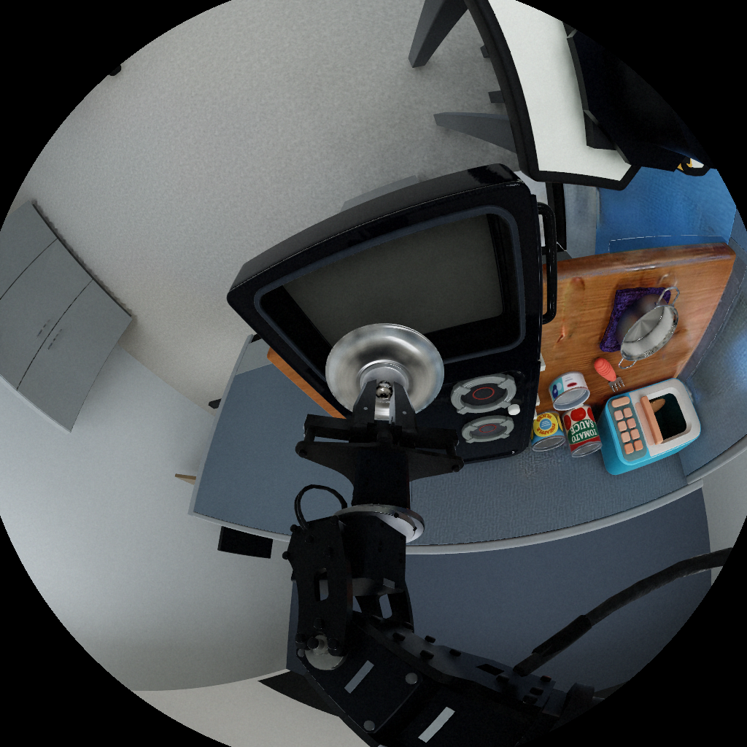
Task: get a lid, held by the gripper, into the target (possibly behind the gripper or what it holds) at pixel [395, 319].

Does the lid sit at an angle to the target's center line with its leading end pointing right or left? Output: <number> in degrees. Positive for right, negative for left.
-1

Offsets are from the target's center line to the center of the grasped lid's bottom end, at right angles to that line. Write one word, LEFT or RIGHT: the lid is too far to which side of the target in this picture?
LEFT

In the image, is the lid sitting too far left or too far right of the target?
Left

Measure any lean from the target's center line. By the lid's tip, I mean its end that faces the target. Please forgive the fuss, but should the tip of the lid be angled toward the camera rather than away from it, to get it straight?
Yes

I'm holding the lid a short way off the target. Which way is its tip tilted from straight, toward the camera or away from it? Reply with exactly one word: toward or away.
away

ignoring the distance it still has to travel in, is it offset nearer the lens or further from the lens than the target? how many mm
further from the lens, 19.2 mm

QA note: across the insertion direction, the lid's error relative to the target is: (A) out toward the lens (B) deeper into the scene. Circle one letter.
B

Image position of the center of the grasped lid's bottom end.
(384, 377)

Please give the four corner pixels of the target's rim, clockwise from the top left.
(251, 300), (507, 208), (521, 344), (331, 385)

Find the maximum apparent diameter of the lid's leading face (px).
118

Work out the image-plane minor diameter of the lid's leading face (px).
96

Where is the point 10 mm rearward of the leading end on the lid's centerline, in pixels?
(384, 384)

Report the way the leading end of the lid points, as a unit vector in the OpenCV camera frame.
[0.05, -0.58, 0.81]

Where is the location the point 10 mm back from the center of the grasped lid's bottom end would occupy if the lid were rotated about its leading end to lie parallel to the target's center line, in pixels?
(384, 387)

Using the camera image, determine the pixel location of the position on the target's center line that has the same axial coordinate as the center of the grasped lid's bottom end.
(395, 362)

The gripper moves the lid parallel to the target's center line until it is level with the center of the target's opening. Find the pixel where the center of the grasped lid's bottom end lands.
(386, 334)

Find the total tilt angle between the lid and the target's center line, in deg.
18
